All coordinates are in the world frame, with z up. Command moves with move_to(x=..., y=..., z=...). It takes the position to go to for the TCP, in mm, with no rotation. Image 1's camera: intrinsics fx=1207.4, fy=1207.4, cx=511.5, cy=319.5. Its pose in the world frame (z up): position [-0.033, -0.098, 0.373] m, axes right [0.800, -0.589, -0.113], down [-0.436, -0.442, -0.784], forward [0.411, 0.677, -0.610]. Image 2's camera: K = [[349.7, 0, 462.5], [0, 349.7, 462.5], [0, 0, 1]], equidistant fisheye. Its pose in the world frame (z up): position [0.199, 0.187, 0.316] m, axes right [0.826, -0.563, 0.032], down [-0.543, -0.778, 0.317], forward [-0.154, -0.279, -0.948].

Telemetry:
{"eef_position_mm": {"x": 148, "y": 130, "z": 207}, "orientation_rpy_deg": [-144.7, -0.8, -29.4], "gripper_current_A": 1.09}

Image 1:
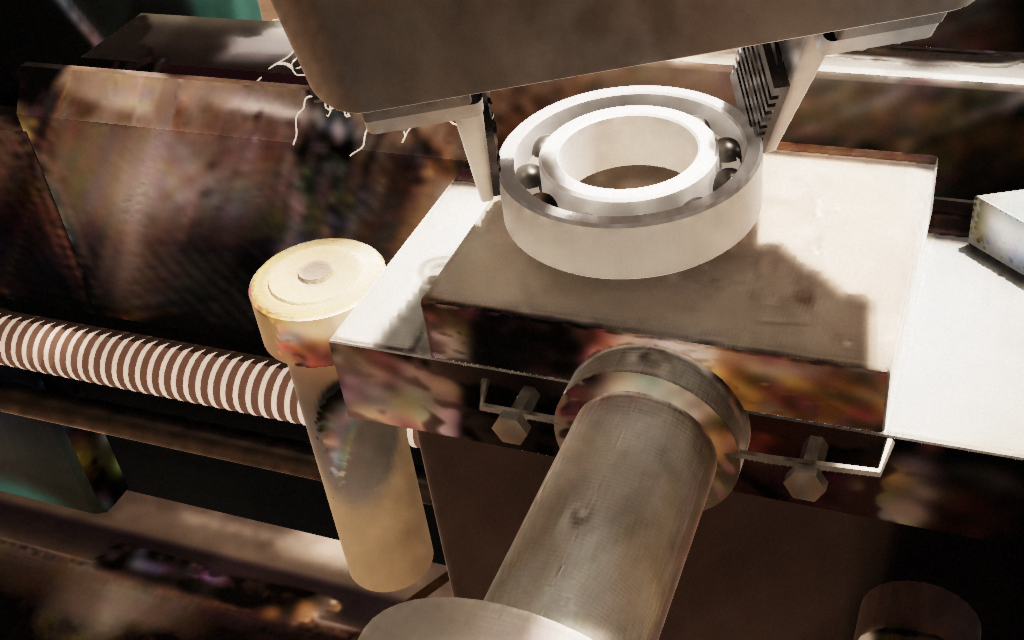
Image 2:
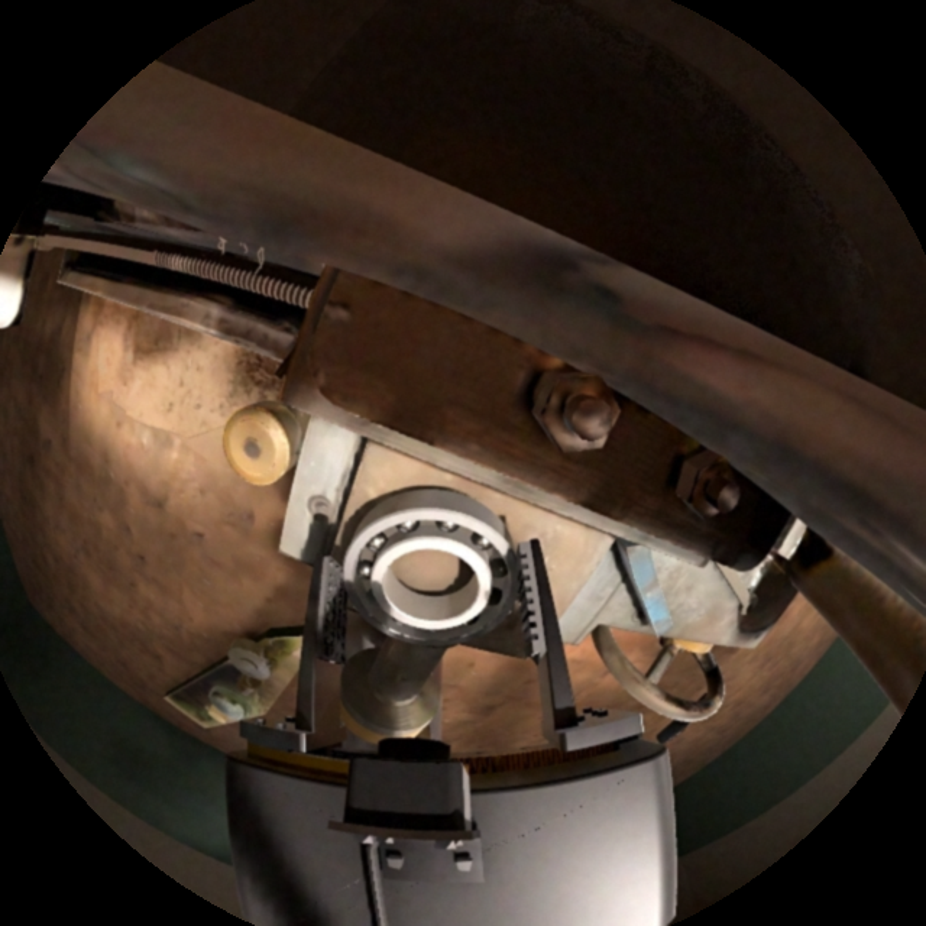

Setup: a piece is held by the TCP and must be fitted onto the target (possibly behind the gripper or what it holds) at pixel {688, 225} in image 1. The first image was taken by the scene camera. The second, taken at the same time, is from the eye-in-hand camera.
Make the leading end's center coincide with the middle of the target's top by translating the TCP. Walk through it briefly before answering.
Now at {"x": 148, "y": 130, "z": 207}
Move by {"x": 8, "y": -14, "z": -5}
x: 148 + 8 = 156
y: 130 - 14 = 116
z: 207 - 5 = 202
Final answer: move_to(x=156, y=116, z=202)
